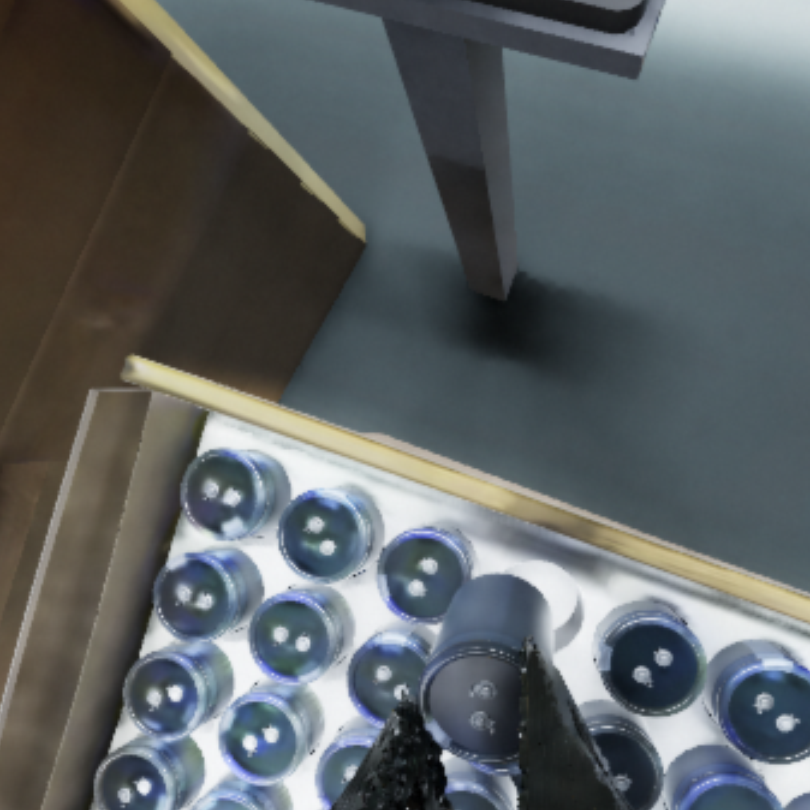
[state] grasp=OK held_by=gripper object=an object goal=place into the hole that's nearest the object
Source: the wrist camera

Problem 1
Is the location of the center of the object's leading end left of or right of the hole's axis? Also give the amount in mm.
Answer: left, 13.0 mm
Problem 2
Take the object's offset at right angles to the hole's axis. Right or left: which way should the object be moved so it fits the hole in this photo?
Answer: right
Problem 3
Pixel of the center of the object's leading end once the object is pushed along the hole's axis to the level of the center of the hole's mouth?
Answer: (504, 603)
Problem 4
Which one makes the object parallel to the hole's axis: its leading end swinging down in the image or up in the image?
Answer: down
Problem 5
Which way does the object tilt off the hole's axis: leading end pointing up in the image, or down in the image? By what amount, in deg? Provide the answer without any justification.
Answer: up, 13°
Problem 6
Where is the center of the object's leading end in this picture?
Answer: (500, 620)
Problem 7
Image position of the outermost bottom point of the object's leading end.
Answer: (501, 667)
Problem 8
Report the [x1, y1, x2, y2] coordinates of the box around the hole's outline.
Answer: [488, 560, 584, 655]
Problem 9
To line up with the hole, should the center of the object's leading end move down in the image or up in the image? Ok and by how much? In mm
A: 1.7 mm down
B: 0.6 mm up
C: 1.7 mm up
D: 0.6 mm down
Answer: A
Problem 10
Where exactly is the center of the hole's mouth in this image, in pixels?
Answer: (536, 608)
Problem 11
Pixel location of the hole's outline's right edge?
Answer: (585, 610)
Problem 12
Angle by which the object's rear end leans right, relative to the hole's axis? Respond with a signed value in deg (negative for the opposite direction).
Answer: -2
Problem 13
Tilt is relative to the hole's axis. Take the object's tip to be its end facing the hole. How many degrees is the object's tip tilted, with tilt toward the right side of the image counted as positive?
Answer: 2°
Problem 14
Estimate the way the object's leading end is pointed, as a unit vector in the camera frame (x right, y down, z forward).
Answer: [0.17, -0.25, 0.95]
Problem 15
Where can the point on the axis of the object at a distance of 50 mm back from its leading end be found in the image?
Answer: (482, 708)
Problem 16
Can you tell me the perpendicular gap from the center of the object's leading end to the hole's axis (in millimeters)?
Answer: 13.1 mm
